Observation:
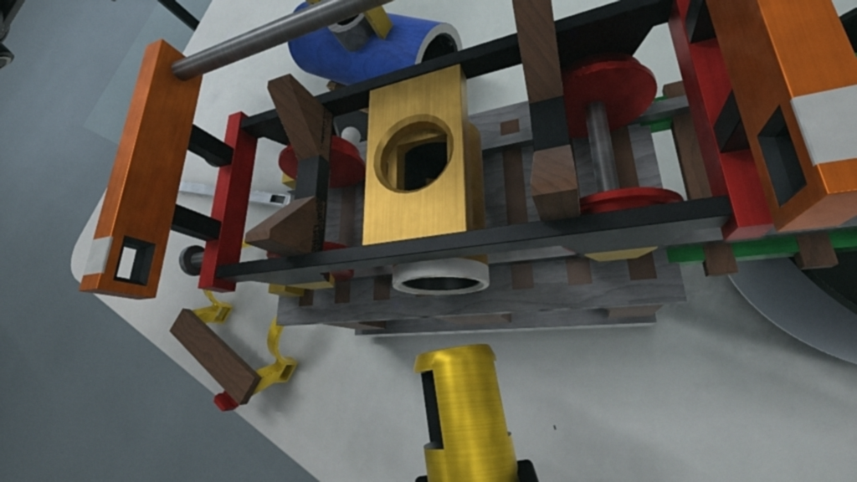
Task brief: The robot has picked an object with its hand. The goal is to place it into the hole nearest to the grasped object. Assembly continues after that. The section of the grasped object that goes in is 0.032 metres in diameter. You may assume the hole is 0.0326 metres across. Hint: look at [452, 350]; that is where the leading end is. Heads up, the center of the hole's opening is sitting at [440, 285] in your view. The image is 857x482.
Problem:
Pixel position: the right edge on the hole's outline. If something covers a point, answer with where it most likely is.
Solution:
[482, 284]
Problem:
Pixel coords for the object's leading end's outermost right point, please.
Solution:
[490, 344]
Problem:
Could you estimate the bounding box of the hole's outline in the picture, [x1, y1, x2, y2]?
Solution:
[399, 277, 481, 292]
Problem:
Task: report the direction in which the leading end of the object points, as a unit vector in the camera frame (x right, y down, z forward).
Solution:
[-0.15, -0.93, 0.34]
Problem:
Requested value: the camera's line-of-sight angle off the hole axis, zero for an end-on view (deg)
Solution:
79 degrees
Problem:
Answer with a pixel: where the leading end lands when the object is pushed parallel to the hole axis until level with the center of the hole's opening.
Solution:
[450, 282]
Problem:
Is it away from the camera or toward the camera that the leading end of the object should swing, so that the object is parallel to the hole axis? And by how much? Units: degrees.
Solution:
Toward, 3 degrees
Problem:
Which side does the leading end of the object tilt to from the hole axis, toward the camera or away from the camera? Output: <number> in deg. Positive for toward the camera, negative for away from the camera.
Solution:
-3
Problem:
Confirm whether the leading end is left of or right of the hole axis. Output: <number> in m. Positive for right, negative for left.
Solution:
0.0042
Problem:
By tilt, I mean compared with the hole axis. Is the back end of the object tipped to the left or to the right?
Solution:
right
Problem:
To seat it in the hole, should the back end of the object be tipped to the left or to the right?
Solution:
left
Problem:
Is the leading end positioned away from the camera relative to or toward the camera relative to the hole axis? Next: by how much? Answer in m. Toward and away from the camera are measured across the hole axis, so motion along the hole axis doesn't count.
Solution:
Unclear from this view: probably between 0.0080 m toward and 0.0030 m away. A closer look or another angle would help.
